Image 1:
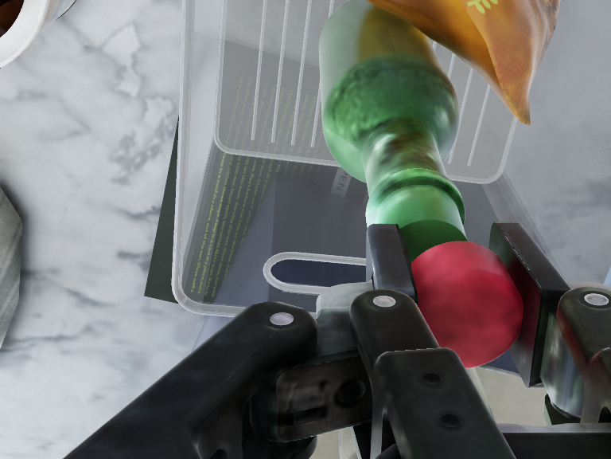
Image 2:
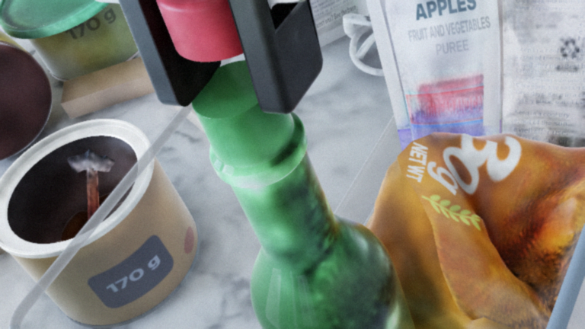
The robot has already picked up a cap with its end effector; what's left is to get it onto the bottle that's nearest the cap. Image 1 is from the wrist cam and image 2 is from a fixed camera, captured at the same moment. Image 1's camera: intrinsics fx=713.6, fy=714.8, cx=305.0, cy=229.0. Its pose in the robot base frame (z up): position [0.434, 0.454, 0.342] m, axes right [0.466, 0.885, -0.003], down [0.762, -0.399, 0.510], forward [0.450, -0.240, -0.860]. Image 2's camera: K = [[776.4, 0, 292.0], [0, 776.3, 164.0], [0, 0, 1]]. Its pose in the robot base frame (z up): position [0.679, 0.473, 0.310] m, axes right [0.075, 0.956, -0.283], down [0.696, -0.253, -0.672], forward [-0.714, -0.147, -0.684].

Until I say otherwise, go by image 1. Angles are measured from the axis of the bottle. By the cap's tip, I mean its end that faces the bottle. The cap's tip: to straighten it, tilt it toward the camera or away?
Toward, by 4°.

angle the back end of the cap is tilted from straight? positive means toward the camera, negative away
+4°

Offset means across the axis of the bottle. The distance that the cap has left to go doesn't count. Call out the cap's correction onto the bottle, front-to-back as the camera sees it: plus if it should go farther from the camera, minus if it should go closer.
+1.0 mm

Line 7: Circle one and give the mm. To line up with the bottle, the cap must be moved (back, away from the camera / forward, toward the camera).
Back, away from the camera, 1.0 mm

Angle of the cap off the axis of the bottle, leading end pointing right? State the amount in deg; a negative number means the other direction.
-3

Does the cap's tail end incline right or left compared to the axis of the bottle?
Right

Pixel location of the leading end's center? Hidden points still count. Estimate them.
(453, 288)

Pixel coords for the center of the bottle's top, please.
(426, 257)

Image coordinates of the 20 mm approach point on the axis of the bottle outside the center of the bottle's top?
(439, 308)

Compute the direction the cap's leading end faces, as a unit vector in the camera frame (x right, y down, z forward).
[-0.02, -0.44, 0.90]

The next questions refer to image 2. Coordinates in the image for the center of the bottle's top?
(231, 88)

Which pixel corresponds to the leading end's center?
(225, 31)

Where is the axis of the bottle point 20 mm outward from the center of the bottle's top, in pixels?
(201, 22)

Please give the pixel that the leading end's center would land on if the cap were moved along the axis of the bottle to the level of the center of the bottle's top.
(248, 82)

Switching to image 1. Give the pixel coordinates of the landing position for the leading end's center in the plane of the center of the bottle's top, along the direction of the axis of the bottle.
(441, 250)
